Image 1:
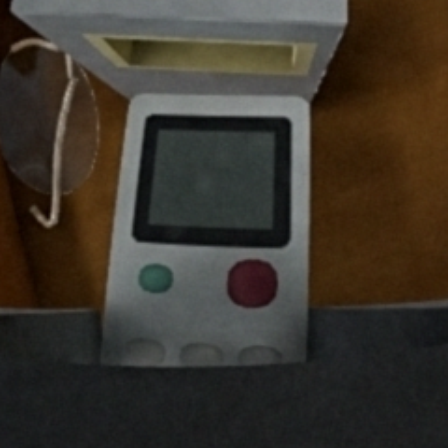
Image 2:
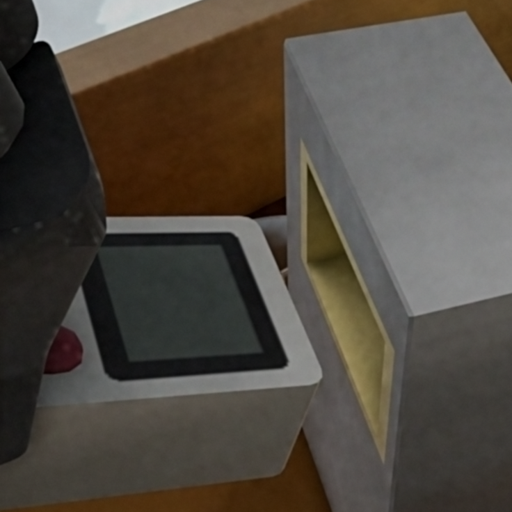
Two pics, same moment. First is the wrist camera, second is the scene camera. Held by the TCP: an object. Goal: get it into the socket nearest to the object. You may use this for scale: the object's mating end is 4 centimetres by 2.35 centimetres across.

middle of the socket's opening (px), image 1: x=203, y=57
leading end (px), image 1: x=222, y=117
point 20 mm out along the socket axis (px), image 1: x=198, y=138
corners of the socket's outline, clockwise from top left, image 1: x=101, y=37, x=297, y=45, x=292, y=73, x=129, y=65
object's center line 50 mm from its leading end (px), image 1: x=210, y=329
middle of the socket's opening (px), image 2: x=341, y=297
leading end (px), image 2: x=272, y=341
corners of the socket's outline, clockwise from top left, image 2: x=306, y=161, x=385, y=341, x=377, y=438, x=306, y=262
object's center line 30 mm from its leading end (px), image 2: x=98, y=352
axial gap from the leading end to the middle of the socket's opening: 14 mm
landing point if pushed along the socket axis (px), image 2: x=350, y=323
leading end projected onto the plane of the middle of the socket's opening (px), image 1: x=226, y=58

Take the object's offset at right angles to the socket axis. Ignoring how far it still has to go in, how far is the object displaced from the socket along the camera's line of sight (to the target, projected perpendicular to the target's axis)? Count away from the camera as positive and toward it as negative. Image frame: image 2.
-3 mm

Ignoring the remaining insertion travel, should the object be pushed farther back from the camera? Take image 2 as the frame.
Yes.

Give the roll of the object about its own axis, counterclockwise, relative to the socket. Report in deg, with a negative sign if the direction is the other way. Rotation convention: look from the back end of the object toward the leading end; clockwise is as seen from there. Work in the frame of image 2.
1

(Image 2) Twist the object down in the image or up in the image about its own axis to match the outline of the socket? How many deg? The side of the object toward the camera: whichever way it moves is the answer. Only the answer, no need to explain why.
down, 1°

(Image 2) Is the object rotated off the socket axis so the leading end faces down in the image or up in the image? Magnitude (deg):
down, 9°

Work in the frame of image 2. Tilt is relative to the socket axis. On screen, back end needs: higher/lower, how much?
Lower, 9°

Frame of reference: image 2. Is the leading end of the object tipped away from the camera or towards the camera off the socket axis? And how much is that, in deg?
away, 14°

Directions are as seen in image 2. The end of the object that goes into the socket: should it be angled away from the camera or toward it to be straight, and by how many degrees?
Toward the camera, 14°

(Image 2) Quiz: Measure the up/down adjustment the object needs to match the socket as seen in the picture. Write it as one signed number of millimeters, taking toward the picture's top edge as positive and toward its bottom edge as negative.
+5 mm

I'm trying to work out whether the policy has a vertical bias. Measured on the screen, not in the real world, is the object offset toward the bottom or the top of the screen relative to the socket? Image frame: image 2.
Bottom

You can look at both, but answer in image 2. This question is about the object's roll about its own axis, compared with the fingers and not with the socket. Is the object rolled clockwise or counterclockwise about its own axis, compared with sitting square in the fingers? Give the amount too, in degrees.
counterclockwise, 7°
